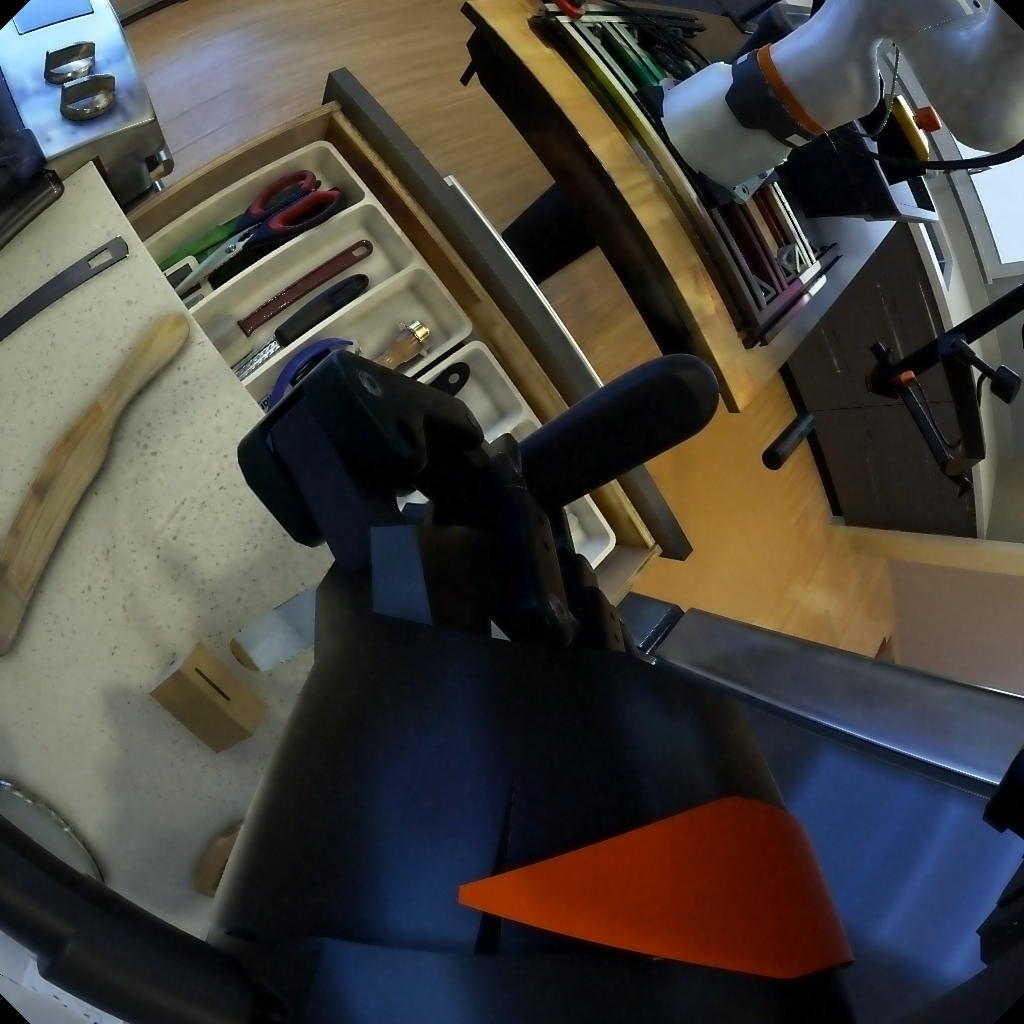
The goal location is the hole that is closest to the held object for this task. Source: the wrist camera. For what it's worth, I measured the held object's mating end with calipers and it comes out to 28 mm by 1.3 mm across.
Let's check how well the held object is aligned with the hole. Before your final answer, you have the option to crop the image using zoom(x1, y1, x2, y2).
zoom(170, 570, 350, 750)
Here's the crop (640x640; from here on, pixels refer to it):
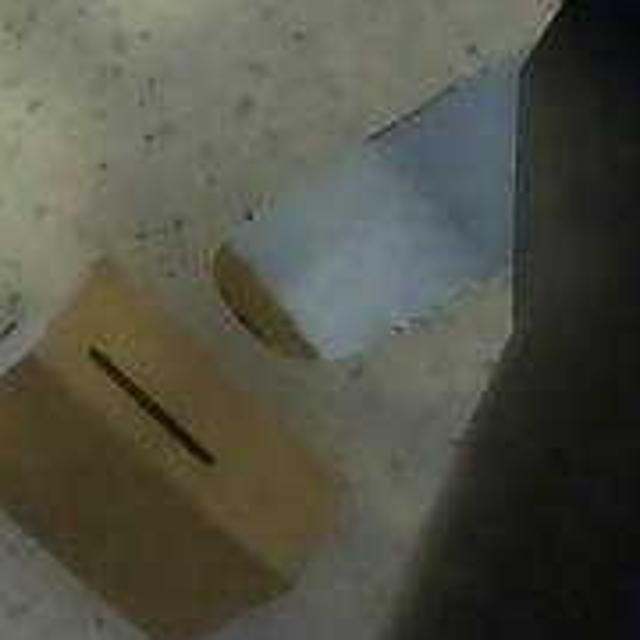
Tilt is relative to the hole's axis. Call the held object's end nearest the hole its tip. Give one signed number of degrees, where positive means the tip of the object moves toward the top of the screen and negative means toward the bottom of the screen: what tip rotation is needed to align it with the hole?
-2
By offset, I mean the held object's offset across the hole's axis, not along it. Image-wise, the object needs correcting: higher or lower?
Lower
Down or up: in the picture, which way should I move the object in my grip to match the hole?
down
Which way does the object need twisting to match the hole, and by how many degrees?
Counterclockwise, 4°
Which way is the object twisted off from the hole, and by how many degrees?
Clockwise, 4°
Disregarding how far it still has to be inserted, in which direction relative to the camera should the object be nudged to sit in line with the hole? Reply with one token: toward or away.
toward
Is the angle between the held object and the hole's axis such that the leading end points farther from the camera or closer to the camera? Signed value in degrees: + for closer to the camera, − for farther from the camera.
-7
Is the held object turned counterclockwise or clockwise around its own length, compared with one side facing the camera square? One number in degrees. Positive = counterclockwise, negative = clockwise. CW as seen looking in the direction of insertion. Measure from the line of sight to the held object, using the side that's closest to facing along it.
+14
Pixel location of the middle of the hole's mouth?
(151, 408)
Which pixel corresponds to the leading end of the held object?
(243, 323)
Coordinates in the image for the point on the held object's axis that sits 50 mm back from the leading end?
(395, 225)
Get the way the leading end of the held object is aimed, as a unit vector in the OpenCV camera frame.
[-0.81, 0.48, 0.34]
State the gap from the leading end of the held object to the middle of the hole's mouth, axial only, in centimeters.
2.2 cm
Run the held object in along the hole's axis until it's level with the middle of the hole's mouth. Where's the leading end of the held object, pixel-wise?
(181, 368)
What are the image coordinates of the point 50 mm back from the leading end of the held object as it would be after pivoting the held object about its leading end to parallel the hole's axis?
(414, 201)
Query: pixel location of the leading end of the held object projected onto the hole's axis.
(214, 363)
